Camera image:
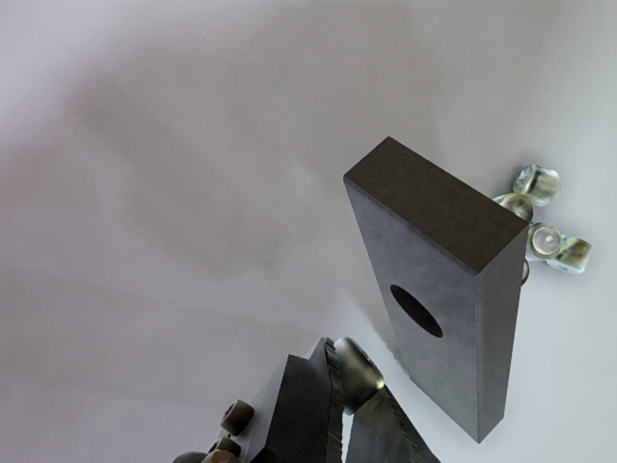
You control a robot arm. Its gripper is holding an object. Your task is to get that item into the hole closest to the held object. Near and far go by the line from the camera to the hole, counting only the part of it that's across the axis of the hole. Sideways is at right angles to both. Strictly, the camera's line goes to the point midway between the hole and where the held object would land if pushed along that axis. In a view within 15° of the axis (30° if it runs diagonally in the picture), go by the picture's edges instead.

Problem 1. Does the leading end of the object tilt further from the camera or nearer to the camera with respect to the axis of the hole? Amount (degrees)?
11 degrees nearer

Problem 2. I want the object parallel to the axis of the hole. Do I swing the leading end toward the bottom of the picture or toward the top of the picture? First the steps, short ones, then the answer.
Leading end at (367, 357)
10 mm back along its center line: (334, 385)
If it were straight, that would be at (336, 387)
The difference has a component of 3.1 px toward the top of the picture
At about 4.5 px/mm, that's 3.1 / 4.5 = 0.7 mm
Its tail end leans asin(0.7 / 10) = 4° that way, so its leading end points toward the bottom of the picture
=> up

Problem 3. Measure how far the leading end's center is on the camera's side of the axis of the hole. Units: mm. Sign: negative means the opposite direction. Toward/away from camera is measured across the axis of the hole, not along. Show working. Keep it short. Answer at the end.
Leading end at (367, 357), hole at (415, 311)
Gap along the axis ≈ 16.5 mm
Pushed straight in, it lands at (417, 308)
Its miss has a component of 3.1 px nearer to the camera
Scale that way ≈ 1.01 px/mm
Offset = 3.1 / 1.01 = 3.1 mm
=> 3.1
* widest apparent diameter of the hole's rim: 73 px
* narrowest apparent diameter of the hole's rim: 17 px
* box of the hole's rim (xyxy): [390, 284, 442, 337]
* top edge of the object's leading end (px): (347, 332)
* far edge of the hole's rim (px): (409, 316)
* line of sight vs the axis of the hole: 76 degrees
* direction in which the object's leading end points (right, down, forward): [0.76, -0.65, 0.00]
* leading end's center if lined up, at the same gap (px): (366, 358)
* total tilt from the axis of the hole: 12 degrees
